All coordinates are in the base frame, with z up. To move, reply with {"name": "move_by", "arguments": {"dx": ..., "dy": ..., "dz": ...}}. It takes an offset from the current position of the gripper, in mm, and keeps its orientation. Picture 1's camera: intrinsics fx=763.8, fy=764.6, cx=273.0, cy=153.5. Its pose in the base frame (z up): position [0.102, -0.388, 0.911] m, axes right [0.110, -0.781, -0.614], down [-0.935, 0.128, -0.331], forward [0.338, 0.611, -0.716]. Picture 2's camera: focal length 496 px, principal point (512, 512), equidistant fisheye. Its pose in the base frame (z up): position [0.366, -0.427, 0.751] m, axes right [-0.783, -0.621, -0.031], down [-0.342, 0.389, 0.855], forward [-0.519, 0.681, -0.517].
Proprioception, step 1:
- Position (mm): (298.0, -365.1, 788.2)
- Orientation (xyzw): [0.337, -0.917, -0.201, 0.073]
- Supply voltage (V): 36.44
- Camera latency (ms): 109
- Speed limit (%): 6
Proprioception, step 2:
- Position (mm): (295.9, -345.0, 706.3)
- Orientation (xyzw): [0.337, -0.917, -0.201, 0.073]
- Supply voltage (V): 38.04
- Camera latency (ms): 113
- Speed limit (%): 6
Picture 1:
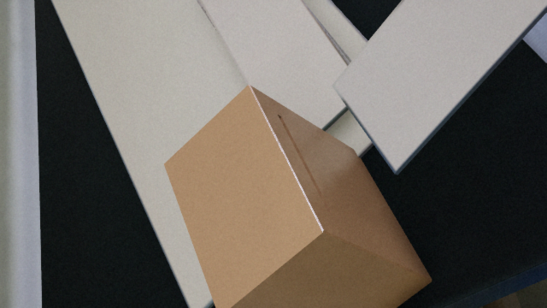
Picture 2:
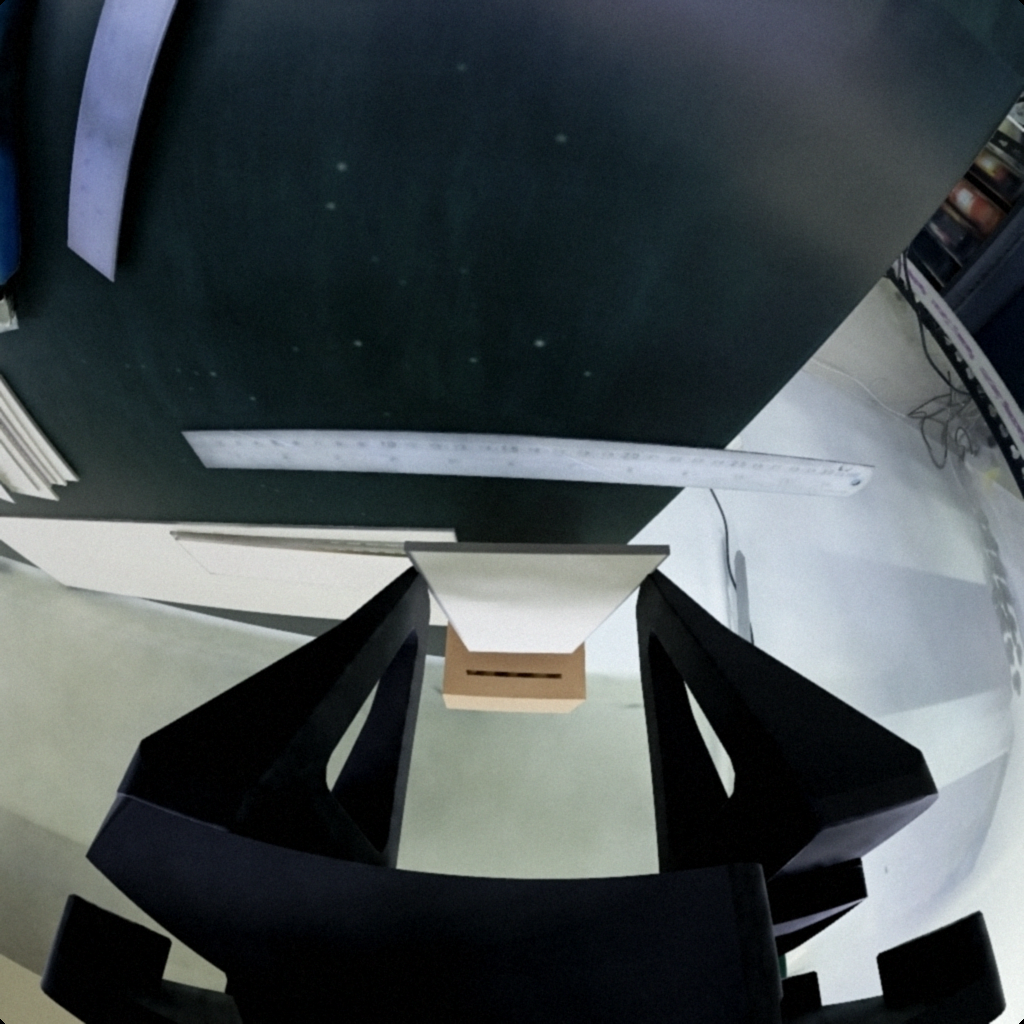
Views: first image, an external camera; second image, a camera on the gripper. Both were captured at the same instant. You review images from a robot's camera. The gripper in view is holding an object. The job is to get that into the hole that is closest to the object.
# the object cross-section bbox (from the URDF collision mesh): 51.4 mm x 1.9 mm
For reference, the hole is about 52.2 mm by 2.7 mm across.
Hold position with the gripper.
{"name": "move_by", "arguments": {"dx": 0.0, "dy": 0.0, "dz": 0.0}}
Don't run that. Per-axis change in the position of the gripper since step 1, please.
(-2.1, 20.1, -81.9)
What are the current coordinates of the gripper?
(295.9, -345.0, 706.3)
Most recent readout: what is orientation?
[0.337, -0.917, -0.201, 0.073]
